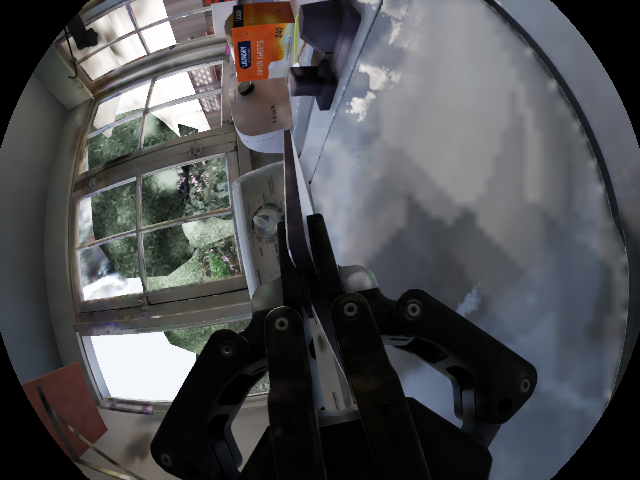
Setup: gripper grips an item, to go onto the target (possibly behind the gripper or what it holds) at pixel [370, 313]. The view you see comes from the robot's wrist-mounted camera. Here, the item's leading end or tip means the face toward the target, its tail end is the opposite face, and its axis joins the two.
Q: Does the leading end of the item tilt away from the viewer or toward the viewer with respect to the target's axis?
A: toward
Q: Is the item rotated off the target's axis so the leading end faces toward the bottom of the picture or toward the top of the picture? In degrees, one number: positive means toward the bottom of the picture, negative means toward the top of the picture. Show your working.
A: Leading end at [331, 290]
10 mm back along its center line: [321, 292]
If it were straight, that would be at [321, 292]
The difference has a component of 0.1 px toward the top of the picture
At about 1.02 px/mm, that's 0.1 / 1.02 = 0.1 mm
Its tail end leans asin(0.1 / 10) = 1° that way, so its leading end points toward the bottom of the picture
So: +1
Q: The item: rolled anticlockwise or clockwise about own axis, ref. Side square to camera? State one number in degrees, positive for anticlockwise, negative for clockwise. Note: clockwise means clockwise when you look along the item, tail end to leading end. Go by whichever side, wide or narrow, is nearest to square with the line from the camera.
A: +35
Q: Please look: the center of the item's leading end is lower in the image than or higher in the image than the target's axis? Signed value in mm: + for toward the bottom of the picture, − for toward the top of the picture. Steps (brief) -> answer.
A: Leading end at [331, 290], target at [370, 313]
Gap along the axis ≈ 37.6 mm
Pushed straight on, it lands at [366, 281]
Its miss has a component of 31.5 px toward the top of the picture
Scale that way ≈ 0.95 px/mm
Offset = 31.5 / 0.95 = 33.2 mm
So: -33.2
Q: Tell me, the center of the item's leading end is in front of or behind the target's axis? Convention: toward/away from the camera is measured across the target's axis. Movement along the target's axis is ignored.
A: in front
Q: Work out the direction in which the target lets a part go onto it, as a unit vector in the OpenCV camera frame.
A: [0.96, -0.18, 0.20]
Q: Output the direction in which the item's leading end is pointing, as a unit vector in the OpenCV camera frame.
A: [0.97, -0.24, -0.02]
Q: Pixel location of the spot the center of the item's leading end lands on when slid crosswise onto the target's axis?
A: [336, 322]
